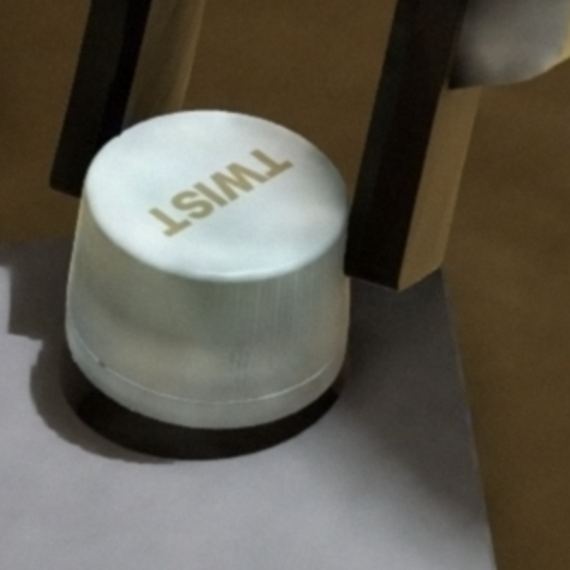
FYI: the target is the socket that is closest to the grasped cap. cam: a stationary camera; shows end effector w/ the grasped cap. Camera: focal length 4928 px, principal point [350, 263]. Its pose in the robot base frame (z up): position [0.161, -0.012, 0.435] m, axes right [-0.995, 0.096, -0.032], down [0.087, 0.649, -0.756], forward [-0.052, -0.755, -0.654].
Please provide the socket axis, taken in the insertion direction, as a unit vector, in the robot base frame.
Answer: [0.00, 0.00, -1.00]

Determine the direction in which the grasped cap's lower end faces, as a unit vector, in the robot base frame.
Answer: [0.12, -0.03, -0.99]

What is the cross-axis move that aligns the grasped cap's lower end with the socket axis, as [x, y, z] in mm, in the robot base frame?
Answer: [0.5, 0.7, 0.0]

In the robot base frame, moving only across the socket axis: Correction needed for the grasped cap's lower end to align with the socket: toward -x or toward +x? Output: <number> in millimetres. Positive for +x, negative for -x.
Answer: +0.5

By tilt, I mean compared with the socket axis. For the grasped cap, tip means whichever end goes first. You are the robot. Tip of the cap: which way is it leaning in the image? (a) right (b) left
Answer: b

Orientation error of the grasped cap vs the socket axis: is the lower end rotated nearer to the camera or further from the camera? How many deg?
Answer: further, 1 degree

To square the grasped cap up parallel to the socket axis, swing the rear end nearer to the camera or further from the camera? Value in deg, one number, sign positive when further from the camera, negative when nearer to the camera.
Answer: +1
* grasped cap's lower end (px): [206, 332]
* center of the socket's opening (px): [204, 362]
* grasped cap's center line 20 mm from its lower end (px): [219, 201]
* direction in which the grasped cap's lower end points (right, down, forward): [-0.09, 0.74, 0.66]
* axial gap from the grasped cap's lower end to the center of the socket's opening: 4.0 mm
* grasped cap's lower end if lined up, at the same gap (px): [202, 336]
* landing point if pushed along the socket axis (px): [207, 358]
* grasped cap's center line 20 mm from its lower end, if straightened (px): [197, 199]
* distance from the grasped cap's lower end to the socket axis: 0.8 mm
